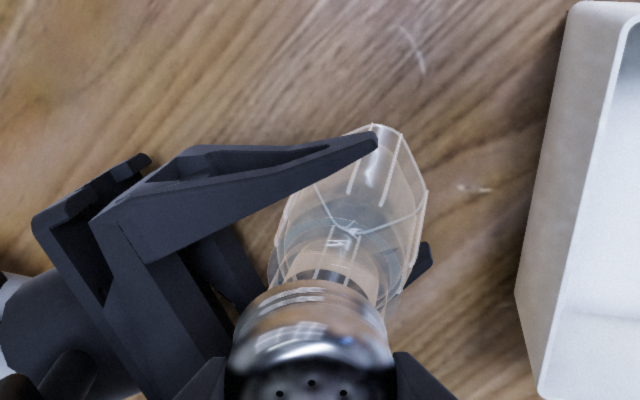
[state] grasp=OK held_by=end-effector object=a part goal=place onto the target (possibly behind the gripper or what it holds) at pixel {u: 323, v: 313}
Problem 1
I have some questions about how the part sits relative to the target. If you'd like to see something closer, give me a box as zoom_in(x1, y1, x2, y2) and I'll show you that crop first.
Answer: zoom_in(180, 120, 460, 400)
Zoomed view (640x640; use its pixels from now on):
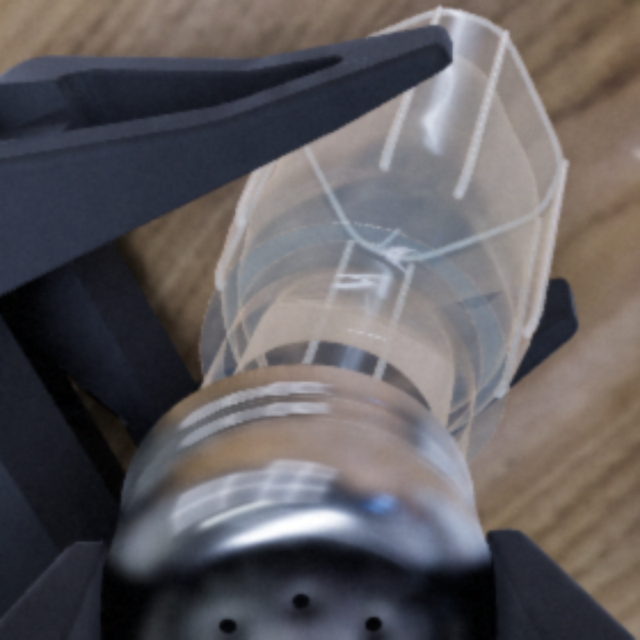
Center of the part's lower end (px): [298, 514]
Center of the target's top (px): [327, 441]
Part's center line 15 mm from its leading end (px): [300, 628]
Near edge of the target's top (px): [365, 326]
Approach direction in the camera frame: [0.19, -0.38, 0.91]
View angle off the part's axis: 38 degrees
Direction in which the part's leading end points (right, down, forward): [-0.03, -0.40, 0.92]
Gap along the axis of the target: 18 mm
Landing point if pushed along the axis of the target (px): [333, 411]
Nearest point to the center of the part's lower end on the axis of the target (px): [291, 547]

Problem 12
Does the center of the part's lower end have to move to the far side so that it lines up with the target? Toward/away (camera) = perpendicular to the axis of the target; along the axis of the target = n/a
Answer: Yes

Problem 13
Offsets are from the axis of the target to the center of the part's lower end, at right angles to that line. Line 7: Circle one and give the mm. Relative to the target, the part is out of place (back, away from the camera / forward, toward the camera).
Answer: Forward, toward the camera, 4 mm

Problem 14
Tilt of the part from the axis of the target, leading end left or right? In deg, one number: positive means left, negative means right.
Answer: 12

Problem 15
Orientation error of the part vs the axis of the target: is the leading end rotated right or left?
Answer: Left
